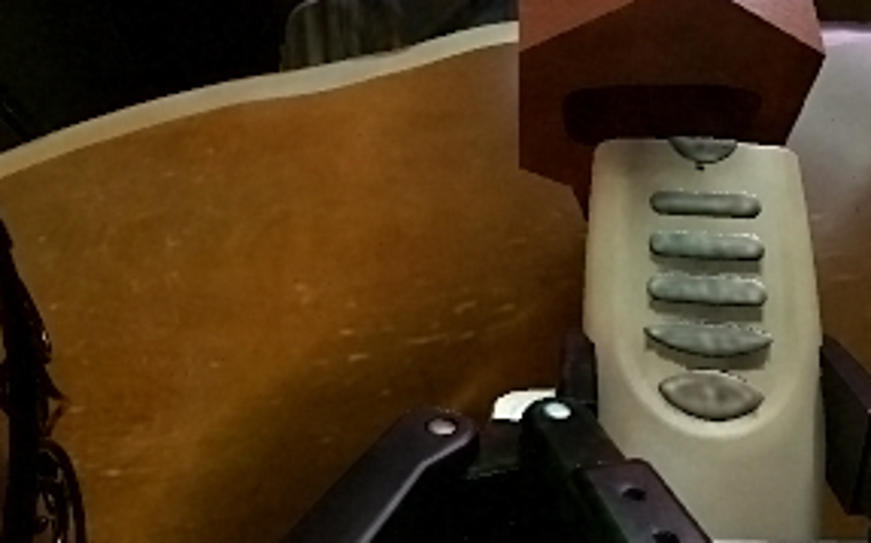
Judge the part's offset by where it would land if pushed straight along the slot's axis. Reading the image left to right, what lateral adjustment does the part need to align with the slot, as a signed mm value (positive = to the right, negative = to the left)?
-6.6 mm
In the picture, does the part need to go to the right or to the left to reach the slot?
It needs to go to the left.
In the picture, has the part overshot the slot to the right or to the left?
It has overshot to the right.
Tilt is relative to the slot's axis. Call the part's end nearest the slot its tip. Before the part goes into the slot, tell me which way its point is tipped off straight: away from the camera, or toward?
Toward
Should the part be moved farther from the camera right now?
Yes
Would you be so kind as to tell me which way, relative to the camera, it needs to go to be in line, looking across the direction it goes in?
Away from the camera
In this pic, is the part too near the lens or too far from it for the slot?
Too near
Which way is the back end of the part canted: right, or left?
It's canted left.
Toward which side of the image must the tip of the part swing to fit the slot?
Left
